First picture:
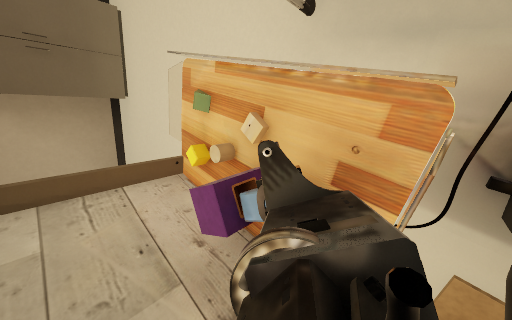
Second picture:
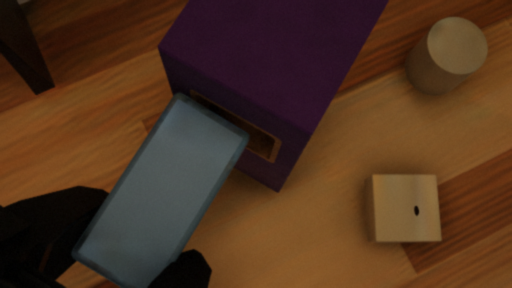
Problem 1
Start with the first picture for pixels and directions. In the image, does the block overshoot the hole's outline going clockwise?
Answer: Yes.
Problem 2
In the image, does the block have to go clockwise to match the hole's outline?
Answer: No.
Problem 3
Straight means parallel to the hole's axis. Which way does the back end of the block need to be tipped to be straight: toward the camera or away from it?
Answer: The back end needs to be tipped toward the camera.
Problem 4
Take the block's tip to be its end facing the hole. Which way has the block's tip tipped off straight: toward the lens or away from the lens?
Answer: Toward the lens, by 3°.
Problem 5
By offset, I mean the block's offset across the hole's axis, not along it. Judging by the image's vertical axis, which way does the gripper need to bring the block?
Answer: Up
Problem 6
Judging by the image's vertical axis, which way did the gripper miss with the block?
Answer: Down
